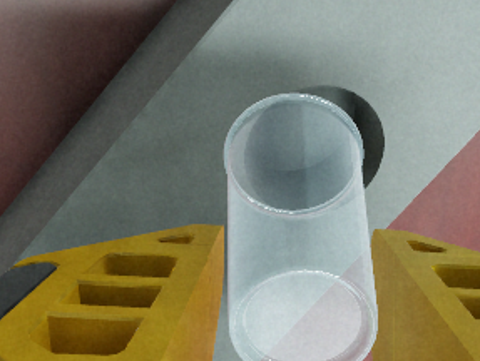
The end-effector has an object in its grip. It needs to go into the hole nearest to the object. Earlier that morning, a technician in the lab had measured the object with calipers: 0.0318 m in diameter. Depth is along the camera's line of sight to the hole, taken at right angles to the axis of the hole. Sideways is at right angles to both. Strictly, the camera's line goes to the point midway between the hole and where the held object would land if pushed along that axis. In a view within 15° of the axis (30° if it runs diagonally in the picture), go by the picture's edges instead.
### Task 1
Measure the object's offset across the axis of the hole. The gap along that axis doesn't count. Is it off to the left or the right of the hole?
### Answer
left

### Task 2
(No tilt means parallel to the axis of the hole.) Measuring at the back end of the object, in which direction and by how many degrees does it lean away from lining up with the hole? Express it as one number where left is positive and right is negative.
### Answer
+11°

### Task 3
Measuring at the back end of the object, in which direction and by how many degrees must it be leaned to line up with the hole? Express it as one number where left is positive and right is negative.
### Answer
-11°

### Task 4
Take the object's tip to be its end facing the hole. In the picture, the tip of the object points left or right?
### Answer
right

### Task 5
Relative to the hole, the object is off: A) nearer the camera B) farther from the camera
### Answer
A

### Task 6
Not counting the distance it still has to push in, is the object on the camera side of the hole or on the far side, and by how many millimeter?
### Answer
On the camera side, 7.6 mm.

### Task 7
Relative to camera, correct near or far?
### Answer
Far
